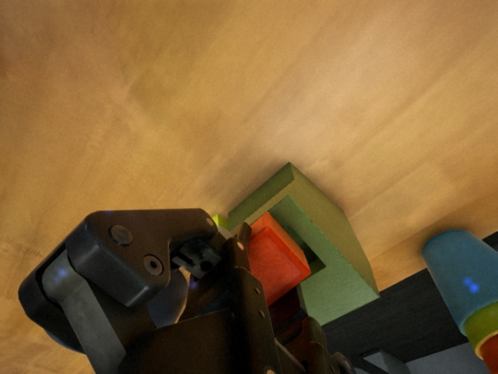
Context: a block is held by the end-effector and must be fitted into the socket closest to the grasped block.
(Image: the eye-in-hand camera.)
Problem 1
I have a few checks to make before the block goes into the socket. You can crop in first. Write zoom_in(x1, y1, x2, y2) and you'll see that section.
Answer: zoom_in(180, 110, 390, 320)
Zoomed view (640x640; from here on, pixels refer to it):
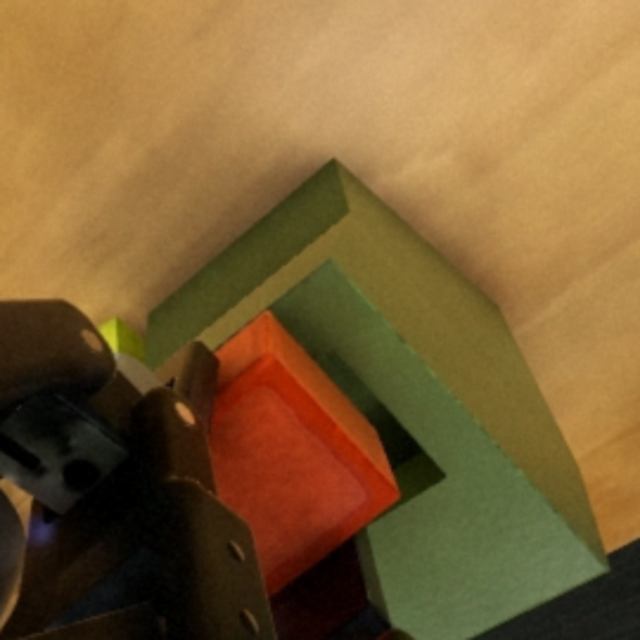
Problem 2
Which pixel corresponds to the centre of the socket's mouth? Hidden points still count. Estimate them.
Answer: x=324, y=456
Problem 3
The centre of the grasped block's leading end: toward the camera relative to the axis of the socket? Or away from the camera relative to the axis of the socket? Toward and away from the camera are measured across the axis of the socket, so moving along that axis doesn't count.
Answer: toward
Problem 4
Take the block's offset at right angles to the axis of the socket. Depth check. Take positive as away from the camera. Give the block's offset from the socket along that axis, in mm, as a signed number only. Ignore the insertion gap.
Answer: -8.2
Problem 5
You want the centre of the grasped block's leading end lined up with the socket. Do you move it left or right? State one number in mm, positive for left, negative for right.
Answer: -16.6
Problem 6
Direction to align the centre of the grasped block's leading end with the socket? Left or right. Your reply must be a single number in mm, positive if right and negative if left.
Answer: +16.6
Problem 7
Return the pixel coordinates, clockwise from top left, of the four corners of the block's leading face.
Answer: x=138, y=416, x=266, y=307, x=377, y=429, x=247, y=533
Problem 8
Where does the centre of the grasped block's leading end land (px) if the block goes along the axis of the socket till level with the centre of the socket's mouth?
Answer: x=266, y=402
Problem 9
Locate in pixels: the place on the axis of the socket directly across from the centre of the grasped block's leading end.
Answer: x=318, y=480
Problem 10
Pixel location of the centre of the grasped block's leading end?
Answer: x=256, y=423
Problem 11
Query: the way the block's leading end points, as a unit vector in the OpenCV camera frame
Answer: [0.04, -0.16, 0.99]
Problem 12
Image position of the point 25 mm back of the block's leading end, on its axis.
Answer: x=260, y=477
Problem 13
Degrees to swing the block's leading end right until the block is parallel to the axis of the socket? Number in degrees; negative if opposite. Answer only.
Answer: +12
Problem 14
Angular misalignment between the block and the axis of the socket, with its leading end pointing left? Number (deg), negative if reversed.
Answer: +12
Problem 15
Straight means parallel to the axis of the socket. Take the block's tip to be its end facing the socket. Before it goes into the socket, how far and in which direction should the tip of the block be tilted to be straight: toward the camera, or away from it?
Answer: 11° toward the camera
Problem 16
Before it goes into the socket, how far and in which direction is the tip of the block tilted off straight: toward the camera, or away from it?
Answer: 11° away from the camera
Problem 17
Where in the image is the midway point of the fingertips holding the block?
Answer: x=241, y=450
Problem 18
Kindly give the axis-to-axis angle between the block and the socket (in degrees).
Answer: 16°
